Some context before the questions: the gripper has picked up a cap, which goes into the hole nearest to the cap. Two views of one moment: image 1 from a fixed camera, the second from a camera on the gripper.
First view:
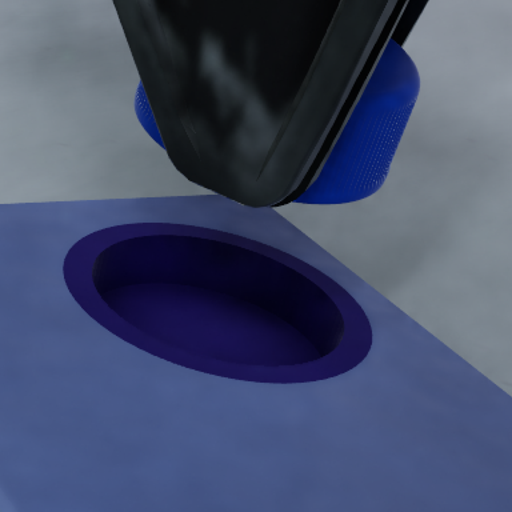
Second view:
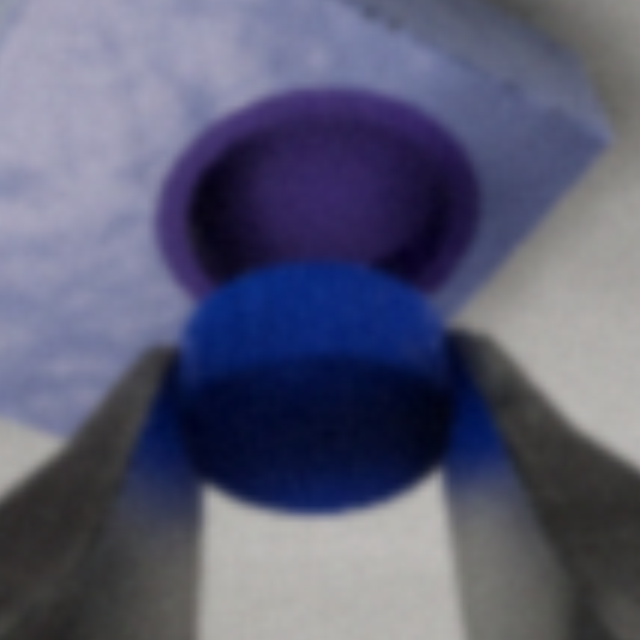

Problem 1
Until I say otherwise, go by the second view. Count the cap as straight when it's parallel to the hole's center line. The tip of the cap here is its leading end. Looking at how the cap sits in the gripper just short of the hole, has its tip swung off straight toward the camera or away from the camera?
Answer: Its tip has swung 3.7° toward the camera.

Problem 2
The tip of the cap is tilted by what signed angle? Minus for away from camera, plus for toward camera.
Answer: +3.7°

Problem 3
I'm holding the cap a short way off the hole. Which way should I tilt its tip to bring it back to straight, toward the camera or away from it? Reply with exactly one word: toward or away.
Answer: away

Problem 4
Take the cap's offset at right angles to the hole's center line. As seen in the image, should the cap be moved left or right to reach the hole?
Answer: Right

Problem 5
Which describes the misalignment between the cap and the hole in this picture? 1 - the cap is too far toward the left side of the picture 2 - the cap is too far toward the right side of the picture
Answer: 1

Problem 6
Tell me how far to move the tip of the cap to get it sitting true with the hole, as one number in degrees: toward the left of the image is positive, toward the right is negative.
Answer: 4.2°

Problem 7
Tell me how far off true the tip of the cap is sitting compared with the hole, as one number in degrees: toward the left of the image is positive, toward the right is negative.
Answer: -4.2°

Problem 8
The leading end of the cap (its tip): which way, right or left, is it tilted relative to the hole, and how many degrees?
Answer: Right, 4.2°
